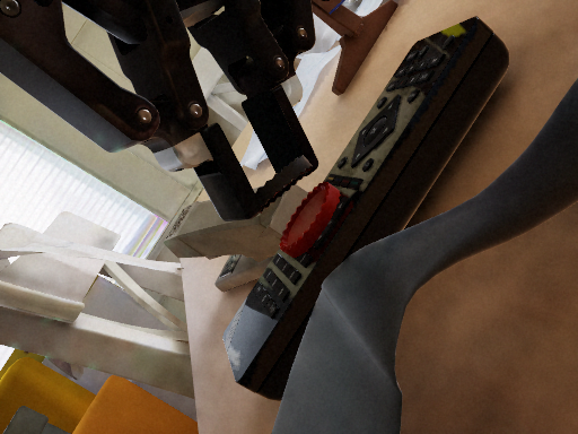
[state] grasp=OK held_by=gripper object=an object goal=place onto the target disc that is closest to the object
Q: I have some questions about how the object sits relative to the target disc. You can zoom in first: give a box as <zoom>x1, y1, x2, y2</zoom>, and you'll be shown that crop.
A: <zoom>240, 140, 380, 280</zoom>
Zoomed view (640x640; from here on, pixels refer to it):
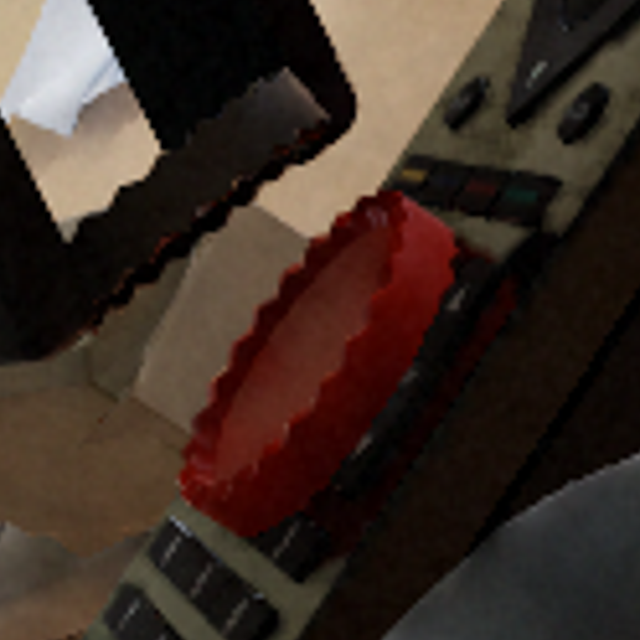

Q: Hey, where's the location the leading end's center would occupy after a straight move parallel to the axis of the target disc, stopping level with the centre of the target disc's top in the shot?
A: [293, 316]

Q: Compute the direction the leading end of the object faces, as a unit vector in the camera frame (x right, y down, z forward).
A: [0.63, 0.77, -0.02]

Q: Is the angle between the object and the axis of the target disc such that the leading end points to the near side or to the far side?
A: near side

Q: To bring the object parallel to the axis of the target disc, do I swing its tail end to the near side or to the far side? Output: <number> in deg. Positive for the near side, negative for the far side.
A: 16

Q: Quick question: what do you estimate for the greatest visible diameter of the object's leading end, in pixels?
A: 376

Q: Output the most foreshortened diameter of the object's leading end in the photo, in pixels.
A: 23

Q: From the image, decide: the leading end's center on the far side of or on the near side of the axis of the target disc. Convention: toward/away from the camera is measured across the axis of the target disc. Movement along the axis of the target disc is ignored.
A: far side

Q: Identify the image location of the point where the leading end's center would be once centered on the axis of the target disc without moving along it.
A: [179, 271]

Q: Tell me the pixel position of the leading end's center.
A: [189, 245]

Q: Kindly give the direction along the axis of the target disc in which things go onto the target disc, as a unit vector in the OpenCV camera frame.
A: [0.81, 0.54, 0.25]

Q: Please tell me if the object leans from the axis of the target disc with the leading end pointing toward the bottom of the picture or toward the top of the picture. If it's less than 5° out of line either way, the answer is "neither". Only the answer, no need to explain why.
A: down

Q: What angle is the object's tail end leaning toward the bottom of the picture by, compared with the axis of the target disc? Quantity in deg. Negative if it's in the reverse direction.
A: -17

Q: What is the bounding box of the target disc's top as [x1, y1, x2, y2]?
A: [176, 185, 402, 503]

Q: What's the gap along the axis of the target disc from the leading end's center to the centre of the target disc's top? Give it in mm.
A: 11.5 mm

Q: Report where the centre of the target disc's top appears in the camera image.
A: [285, 342]
